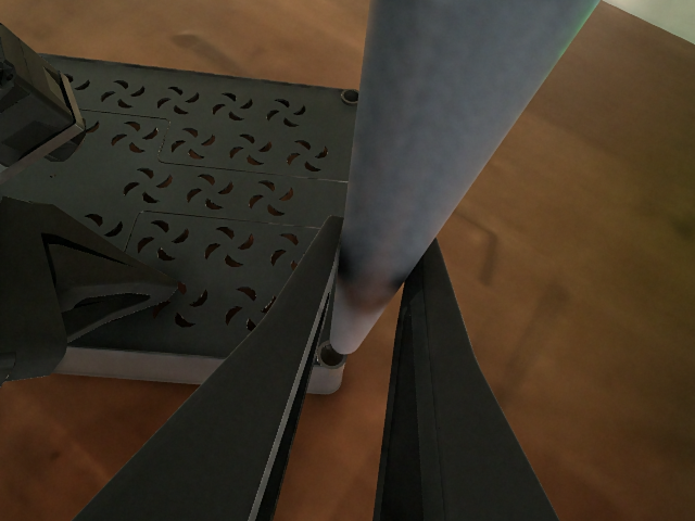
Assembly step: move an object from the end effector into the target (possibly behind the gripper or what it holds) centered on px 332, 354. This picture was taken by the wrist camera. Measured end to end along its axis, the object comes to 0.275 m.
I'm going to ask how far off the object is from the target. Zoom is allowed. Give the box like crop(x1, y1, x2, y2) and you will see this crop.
crop(270, 300, 380, 410)
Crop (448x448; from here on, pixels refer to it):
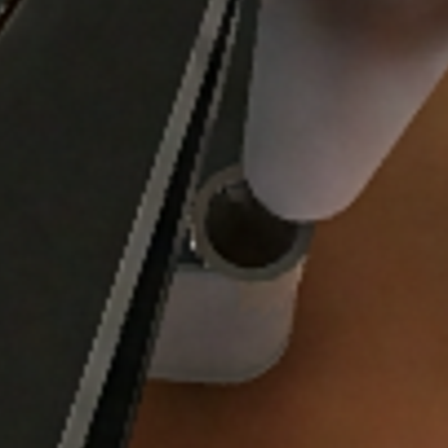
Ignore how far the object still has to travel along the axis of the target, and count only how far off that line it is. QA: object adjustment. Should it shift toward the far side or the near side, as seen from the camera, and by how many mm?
Near side, 6.7 mm
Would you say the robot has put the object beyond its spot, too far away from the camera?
Yes
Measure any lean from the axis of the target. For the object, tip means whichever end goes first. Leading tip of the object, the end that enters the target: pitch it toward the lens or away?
Toward the lens
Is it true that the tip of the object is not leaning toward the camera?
Yes
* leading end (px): (299, 174)
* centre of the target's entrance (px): (252, 221)
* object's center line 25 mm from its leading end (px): (309, 148)
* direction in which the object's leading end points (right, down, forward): [-0.06, 0.31, 0.95]
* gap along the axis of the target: 3.9 mm
